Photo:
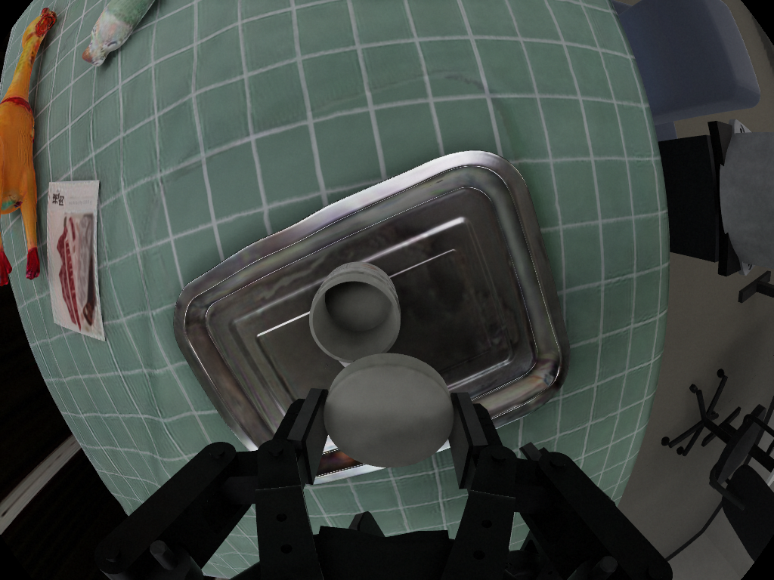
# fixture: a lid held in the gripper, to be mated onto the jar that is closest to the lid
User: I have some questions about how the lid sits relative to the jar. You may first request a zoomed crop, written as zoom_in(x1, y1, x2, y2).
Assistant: zoom_in(220, 250, 480, 510)
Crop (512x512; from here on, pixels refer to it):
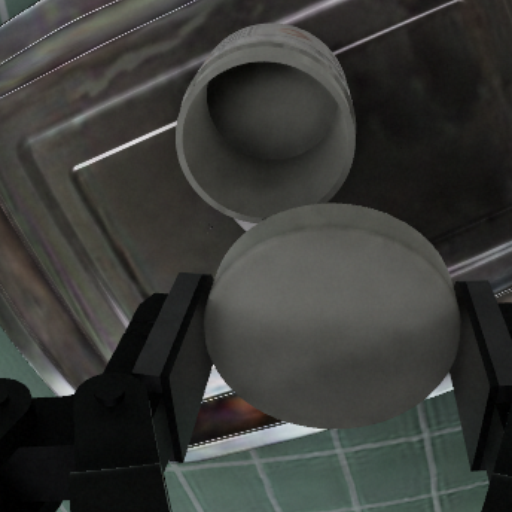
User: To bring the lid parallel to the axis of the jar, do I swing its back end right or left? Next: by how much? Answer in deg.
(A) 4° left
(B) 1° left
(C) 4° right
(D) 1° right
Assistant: C
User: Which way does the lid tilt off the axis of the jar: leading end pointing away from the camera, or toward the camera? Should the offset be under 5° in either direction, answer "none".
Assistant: none
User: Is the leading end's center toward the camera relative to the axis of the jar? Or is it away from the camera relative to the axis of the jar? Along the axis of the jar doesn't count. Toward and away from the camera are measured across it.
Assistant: Away
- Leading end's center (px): (332, 310)
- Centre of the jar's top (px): (264, 143)
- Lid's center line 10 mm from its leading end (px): (331, 338)
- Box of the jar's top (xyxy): [175, 55, 354, 223]
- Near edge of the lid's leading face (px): (337, 202)
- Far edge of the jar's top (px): (265, 224)
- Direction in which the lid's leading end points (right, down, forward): [0.03, -0.24, 0.97]
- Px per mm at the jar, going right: 3.9
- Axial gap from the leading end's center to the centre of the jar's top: 35 mm
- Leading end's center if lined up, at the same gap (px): (255, 201)
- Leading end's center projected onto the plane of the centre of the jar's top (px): (326, 237)
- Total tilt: 4°
